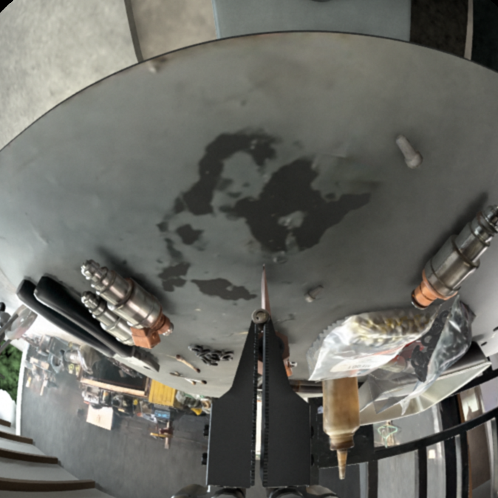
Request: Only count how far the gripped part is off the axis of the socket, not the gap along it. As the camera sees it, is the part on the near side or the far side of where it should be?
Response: the far side
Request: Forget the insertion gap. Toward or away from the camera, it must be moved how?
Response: Toward the camera
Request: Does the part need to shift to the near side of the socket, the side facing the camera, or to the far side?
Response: near
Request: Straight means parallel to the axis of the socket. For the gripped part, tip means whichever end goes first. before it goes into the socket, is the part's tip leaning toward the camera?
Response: no
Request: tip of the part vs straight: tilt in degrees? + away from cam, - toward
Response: +10°
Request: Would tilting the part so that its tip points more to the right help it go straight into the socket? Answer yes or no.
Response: no
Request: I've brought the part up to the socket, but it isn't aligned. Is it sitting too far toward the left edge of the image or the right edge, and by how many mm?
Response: The left edge, 4.5 mm
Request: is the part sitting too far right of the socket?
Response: no
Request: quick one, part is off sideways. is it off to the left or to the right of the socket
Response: to the left
